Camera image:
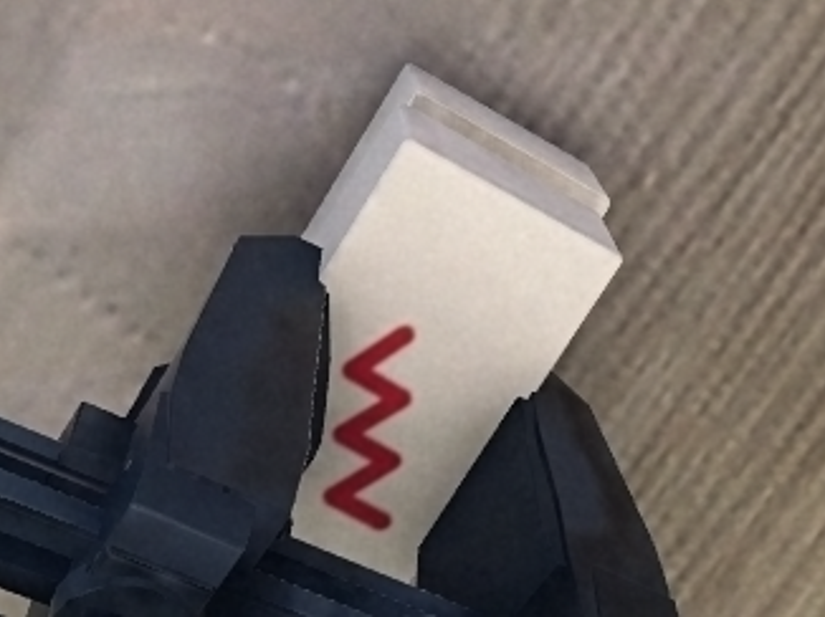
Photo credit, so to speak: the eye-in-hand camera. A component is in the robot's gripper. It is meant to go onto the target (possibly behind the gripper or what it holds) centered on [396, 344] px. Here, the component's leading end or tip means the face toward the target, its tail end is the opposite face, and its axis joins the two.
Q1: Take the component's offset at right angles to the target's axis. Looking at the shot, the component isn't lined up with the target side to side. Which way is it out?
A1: Left
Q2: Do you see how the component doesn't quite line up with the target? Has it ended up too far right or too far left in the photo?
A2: It's ended up too far left.
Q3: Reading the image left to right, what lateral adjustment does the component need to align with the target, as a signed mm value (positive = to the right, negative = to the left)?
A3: +2.6 mm
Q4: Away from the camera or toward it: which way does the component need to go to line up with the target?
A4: away
